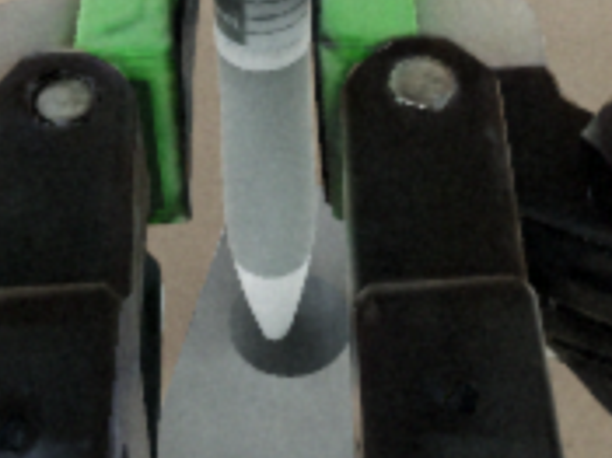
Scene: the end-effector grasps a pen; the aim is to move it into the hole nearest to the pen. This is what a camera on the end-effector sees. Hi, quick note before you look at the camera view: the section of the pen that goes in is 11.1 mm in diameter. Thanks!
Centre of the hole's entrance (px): [290, 322]
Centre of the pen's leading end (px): [275, 329]
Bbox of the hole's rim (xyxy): [228, 271, 351, 377]
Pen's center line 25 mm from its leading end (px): [269, 194]
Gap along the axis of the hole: 1.0 mm
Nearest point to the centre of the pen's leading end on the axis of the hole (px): [289, 317]
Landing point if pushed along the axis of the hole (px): [275, 334]
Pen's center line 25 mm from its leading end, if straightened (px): [272, 195]

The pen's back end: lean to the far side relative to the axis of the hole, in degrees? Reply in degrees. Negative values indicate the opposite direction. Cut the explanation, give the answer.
0

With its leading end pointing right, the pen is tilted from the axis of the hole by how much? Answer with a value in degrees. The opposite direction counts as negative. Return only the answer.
+1

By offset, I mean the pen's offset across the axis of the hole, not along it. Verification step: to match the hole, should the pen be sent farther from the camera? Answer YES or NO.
YES

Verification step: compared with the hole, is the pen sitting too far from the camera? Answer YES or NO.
NO
